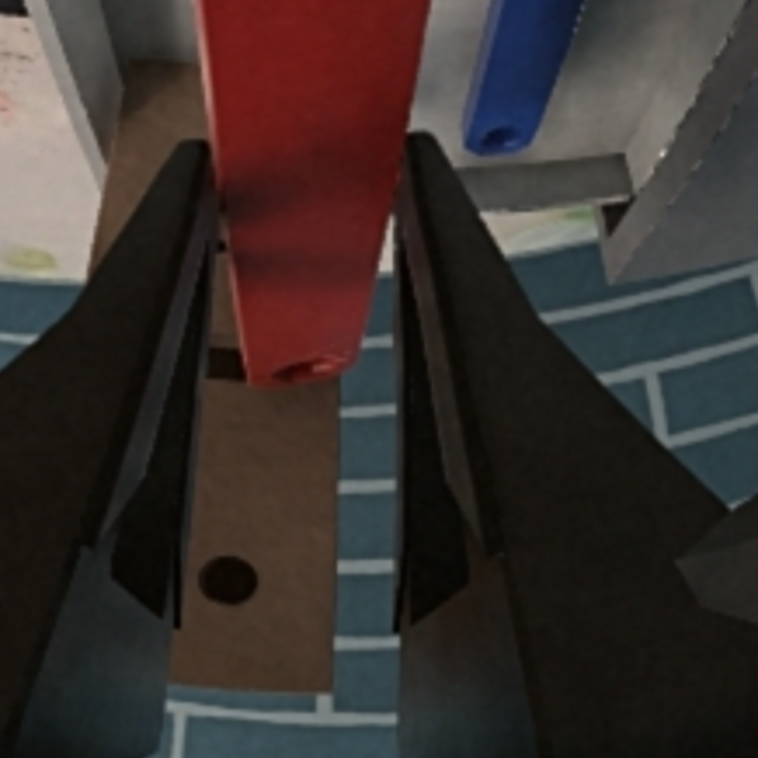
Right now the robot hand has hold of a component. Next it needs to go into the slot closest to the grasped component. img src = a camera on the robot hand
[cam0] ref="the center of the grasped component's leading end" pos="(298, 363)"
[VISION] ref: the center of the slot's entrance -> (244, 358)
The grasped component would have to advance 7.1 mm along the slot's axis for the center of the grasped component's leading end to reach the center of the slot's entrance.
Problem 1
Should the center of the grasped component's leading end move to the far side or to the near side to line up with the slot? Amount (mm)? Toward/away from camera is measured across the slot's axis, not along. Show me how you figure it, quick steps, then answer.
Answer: Leading end at (298, 363), slot at (244, 358)
Gap along the axis ≈ 7.1 mm
Pushed straight in, it lands at (298, 371)
Its miss has a component of 20.4 px to the near side
Scale that way ≈ 4.43 px/mm
Offset = 20.4 / 4.43 = 4.6 mm
Final answer: far side, 4.6 mm
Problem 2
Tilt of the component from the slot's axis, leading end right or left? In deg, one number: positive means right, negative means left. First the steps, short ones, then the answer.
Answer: Leading end at (298, 363)
50 mm back along its center line: (301, 268)
If it were straight, that would be at (294, 278)
The difference has a component of 8.5 px right
At about 7.04 px/mm, that's 8.5 / 7.04 = 1.2 mm
Its rear end leans asin(1.2 / 50) = 1° that way, so its leading end points left
Final answer: -1
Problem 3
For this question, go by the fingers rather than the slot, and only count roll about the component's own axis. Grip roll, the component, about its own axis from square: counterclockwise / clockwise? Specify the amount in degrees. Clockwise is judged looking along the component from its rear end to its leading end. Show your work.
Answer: Across its leading end, its midline runs from (264, 369) to (331, 356)
Square in the fingers, that would run from (263, 362) to (332, 364)
So it's rolled about 15° counterclockwise
Final answer: counterclockwise, 15°
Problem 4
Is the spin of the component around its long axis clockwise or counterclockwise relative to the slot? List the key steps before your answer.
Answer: Across its leading end, its midline runs from (264, 369) to (331, 356)
Matched to the slot, that would run from (263, 362) to (332, 364)
So it's rolled about 15° counterclockwise
Final answer: counterclockwise
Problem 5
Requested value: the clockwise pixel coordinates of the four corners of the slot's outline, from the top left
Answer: (193, 331), (300, 336), (298, 383), (188, 377)
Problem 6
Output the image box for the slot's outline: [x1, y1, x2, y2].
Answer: [188, 331, 300, 383]
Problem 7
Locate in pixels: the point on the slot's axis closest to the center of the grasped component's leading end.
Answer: (242, 349)
